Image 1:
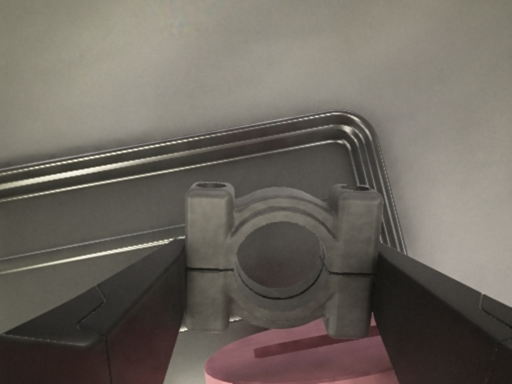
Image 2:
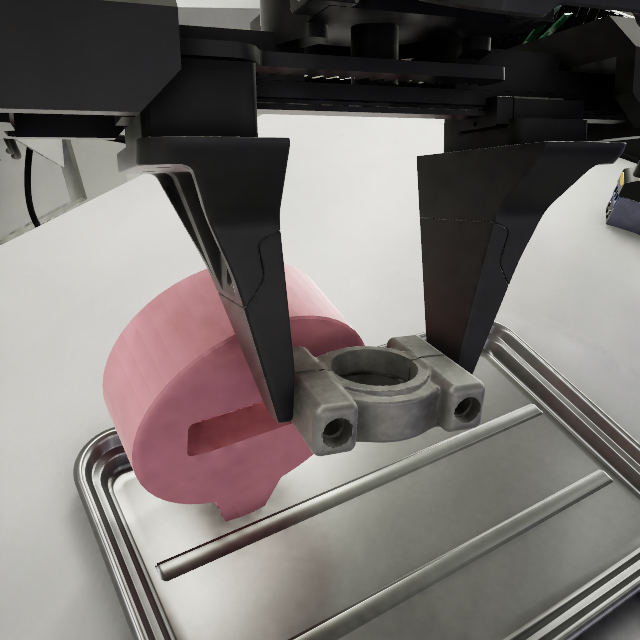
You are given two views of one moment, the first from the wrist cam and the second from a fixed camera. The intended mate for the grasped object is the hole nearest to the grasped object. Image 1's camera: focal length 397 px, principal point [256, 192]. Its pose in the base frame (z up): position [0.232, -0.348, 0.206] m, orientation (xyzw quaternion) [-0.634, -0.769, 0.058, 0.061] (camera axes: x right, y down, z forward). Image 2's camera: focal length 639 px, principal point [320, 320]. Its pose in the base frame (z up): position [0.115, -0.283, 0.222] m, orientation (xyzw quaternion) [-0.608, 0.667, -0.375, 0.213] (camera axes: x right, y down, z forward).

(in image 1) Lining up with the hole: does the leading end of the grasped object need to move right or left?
Right
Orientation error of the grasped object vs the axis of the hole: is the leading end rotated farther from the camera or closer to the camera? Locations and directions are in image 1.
Farther
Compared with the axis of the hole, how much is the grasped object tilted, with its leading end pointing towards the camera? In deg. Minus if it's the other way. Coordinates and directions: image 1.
-20
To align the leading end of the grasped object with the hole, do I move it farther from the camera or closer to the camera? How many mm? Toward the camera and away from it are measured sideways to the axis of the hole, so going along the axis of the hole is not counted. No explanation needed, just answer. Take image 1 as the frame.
Farther, 34.7 mm
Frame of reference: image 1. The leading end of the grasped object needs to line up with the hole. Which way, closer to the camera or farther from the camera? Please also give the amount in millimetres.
Farther, 34.7 mm
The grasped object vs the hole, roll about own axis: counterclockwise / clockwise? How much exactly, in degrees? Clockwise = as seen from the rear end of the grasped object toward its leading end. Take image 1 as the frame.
Clockwise, 3°
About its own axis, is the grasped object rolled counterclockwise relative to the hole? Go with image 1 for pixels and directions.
No
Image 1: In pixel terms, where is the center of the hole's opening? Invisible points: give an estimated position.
[325, 339]
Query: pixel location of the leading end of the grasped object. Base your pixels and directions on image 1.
[276, 326]
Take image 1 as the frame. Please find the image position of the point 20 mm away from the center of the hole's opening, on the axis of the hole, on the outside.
[314, 282]
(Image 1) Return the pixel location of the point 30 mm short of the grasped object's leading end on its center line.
[282, 220]
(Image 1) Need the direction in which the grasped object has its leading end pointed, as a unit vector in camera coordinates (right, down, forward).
[-0.04, 0.98, 0.19]
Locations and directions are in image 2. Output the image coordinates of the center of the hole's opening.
[260, 418]
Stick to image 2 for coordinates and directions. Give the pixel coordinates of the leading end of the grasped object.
[343, 360]
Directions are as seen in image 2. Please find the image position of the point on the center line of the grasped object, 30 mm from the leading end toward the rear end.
[388, 405]
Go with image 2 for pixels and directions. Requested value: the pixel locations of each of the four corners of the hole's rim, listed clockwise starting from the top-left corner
[188, 424], [329, 380], [321, 413], [186, 459]
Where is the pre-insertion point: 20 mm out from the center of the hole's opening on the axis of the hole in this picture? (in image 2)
[288, 463]
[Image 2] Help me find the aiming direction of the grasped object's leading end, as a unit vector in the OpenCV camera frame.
[-0.36, -0.34, 0.87]
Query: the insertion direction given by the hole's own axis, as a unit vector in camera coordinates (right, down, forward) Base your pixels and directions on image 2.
[-0.50, -0.62, 0.61]
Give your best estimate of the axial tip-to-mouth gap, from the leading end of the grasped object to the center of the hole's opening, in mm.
13.0 mm
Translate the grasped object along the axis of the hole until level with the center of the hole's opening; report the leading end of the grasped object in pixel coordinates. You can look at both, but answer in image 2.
[322, 333]
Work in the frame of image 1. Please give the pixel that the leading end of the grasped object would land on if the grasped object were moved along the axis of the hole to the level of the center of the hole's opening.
[285, 376]
